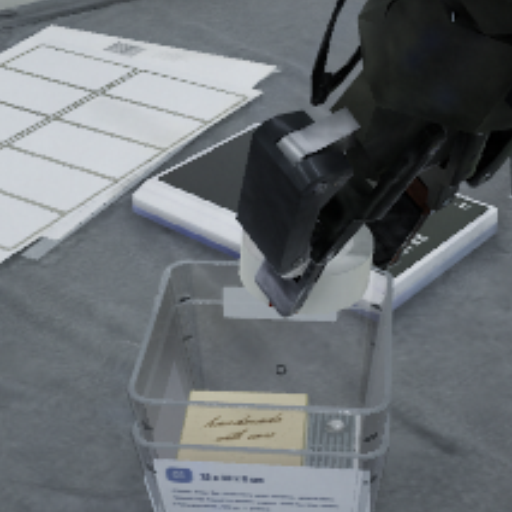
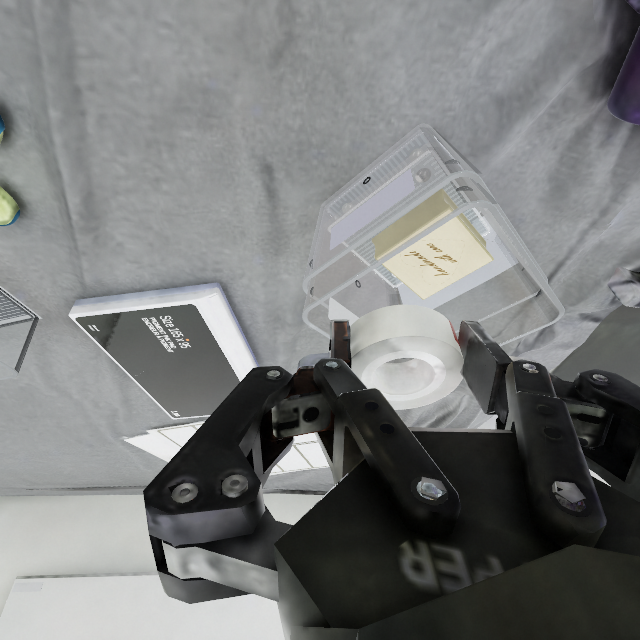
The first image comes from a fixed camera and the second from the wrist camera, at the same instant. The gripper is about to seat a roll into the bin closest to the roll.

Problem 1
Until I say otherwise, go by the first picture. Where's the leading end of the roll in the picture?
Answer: (304, 275)

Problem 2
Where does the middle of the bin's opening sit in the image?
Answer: (268, 329)

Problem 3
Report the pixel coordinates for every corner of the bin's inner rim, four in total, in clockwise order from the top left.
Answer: (173, 262), (388, 269), (383, 409), (130, 397)

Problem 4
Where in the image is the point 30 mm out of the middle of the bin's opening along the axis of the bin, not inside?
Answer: (266, 266)

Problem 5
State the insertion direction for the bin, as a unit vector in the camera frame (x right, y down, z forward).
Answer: [0.03, 0.88, 0.47]

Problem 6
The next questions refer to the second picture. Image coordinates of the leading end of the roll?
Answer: (397, 344)

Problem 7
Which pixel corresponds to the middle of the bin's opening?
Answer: (434, 316)

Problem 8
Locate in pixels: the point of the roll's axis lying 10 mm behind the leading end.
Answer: (400, 361)

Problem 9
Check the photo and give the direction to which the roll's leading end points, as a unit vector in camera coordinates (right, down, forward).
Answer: [0.01, -0.71, 0.71]

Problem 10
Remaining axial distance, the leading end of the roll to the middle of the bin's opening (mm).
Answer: 16.1 mm

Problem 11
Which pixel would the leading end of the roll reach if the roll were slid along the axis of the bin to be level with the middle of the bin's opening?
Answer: (392, 318)

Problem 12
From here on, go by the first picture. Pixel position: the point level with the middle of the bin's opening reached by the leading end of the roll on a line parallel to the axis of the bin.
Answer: (304, 307)

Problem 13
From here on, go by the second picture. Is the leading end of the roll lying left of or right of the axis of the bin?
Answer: Left

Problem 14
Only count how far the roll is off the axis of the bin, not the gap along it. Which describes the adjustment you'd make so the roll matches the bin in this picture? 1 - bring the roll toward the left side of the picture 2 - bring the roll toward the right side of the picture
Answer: 2

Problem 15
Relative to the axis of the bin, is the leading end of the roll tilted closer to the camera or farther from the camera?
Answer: Farther

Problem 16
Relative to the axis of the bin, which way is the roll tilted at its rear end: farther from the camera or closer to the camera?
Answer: Closer

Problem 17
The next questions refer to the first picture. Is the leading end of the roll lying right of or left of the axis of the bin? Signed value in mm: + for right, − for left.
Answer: 15.0

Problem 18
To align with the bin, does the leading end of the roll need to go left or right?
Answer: Left

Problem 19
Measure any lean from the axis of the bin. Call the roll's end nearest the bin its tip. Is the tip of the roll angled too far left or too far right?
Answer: Too far left

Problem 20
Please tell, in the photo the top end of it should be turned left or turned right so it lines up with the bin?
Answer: left
